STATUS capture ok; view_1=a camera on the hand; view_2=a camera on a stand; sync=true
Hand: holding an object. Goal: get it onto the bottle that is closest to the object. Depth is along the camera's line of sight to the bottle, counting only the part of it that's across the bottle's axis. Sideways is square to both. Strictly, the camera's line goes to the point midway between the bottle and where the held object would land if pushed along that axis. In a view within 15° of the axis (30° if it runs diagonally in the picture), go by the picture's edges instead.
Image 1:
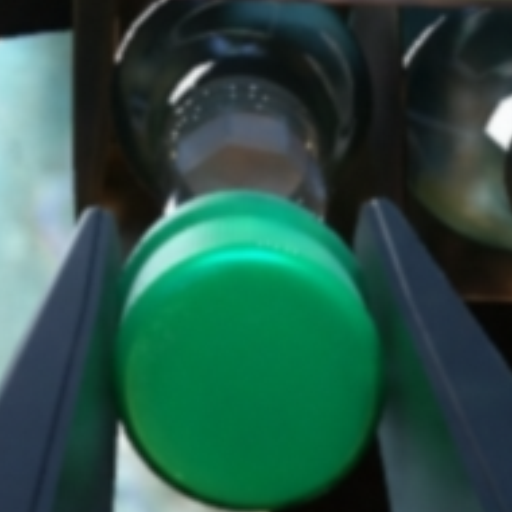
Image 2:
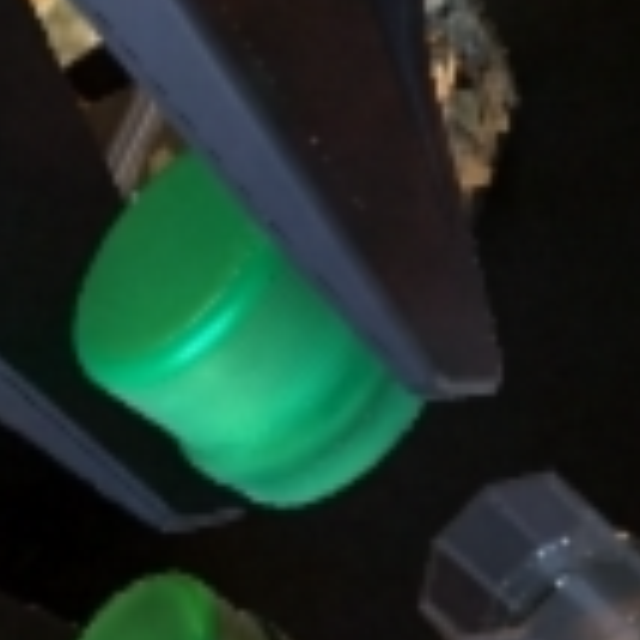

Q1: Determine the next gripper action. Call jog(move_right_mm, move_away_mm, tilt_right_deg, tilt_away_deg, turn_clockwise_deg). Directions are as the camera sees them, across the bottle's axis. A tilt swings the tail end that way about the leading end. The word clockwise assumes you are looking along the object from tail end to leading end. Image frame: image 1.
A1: jog(0.8, -1.6, -2, 2, 0)
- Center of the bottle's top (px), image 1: (244, 212)
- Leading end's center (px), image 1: (240, 309)
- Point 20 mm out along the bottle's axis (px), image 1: (246, 266)
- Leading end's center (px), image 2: (335, 381)
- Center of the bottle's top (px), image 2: (502, 558)
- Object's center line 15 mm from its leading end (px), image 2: (216, 280)
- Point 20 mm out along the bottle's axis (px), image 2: (384, 450)
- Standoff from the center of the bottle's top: 28.5 mm
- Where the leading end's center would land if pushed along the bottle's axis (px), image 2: (509, 543)
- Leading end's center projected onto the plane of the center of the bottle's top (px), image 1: (238, 224)
